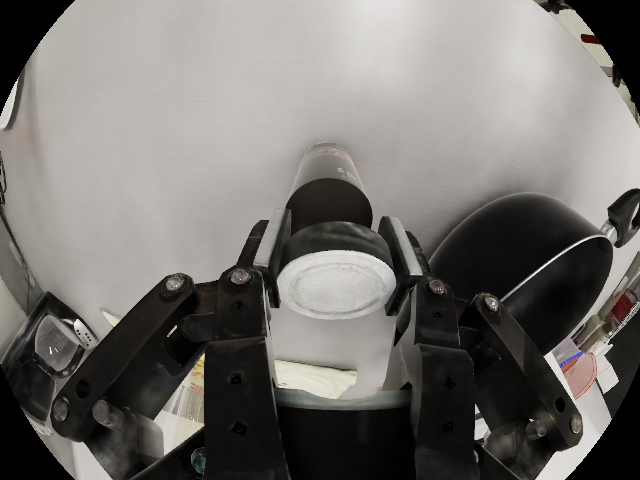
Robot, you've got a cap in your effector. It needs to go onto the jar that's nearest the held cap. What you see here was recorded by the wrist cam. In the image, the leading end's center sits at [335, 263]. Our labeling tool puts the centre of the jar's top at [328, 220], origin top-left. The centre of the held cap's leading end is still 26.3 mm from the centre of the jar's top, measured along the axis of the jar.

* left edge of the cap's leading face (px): [281, 264]
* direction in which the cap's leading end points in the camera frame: [0.02, -0.71, 0.71]
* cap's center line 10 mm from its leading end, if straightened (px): [336, 282]
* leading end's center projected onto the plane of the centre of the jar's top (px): [333, 227]
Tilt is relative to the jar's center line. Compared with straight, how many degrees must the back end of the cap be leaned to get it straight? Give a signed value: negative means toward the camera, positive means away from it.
-11°
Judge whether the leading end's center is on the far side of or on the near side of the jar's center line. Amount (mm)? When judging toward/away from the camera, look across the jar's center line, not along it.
far side, 3.5 mm
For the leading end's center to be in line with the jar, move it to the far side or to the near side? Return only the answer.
near side
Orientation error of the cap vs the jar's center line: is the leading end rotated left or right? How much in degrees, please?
right, 1°
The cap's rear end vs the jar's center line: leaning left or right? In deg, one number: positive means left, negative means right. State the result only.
+1
